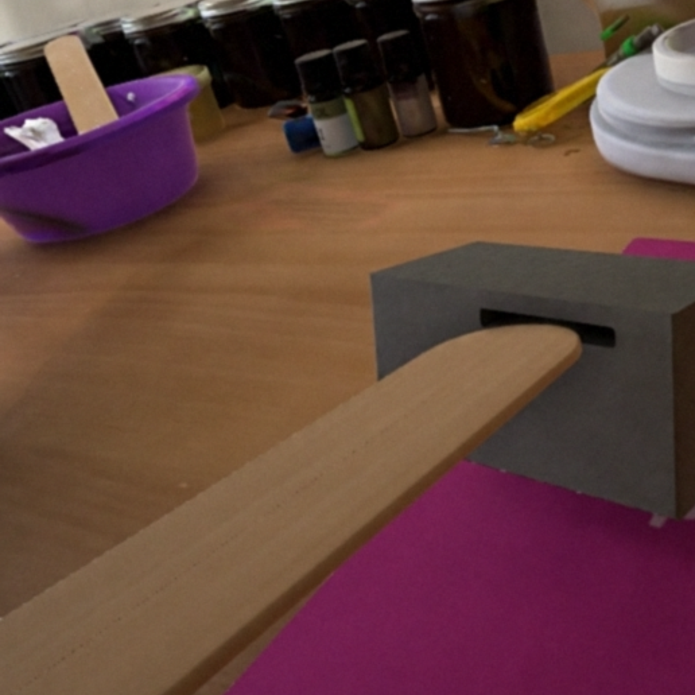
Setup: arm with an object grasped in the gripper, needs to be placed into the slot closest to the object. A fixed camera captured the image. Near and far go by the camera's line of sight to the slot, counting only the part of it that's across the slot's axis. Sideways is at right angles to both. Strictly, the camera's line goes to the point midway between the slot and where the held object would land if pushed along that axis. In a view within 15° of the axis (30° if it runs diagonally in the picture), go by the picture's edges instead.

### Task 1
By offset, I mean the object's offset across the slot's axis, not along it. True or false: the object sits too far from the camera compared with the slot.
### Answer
False

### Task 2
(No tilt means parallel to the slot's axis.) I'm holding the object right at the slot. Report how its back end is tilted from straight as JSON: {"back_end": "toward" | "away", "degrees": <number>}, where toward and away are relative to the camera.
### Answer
{"back_end": "toward", "degrees": 2.4}

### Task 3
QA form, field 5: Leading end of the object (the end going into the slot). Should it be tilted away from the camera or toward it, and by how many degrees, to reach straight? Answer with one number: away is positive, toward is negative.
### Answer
-2.4°

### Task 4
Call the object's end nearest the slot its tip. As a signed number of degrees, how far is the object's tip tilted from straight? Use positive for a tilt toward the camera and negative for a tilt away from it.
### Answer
-2.4°

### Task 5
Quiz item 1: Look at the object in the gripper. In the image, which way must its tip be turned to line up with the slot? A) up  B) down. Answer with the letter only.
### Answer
B

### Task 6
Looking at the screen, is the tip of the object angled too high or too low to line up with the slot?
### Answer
Too high

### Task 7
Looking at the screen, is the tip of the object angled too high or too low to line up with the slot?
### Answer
Too high

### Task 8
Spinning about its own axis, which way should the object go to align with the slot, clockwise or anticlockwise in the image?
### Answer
It should go clockwise.
